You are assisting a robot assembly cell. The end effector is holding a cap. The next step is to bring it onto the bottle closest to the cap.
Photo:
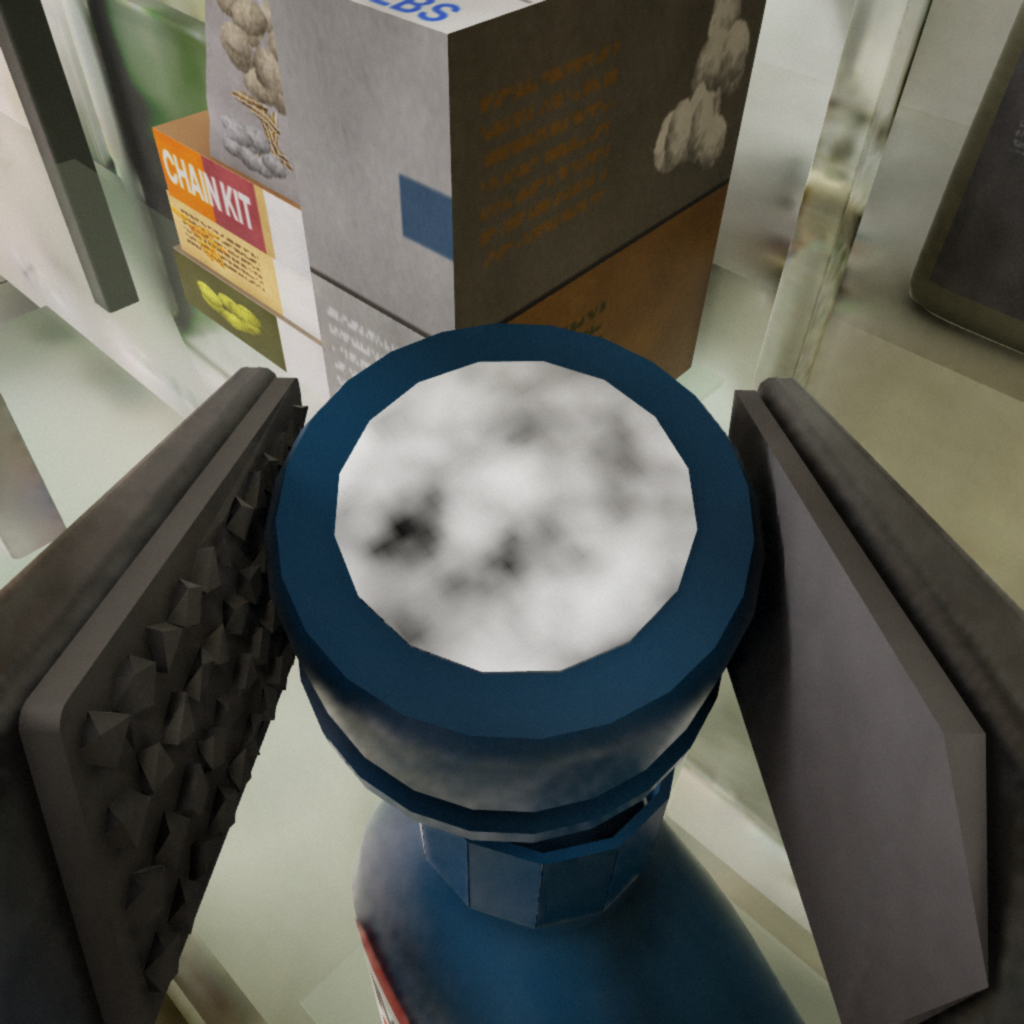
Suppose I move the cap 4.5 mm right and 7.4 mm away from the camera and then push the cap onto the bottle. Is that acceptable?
Not yet. Swing the cap's tail end 14.6° away from the camera, pivoting on its leading end. Then make that move, and guide it straight on.
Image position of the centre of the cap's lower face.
[511, 626]
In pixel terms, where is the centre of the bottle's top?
[543, 728]
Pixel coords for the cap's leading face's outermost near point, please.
[493, 843]
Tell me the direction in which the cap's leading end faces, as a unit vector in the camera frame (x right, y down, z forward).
[-0.01, 0.50, 0.87]
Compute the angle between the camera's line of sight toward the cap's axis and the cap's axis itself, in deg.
22.5°
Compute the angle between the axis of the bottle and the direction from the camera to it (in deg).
30.9°
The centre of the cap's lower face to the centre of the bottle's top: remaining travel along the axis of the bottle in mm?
31.5 mm
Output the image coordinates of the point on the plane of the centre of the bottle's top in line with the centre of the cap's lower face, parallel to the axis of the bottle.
[505, 777]
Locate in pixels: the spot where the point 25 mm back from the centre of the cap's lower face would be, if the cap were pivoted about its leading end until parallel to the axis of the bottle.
[518, 440]
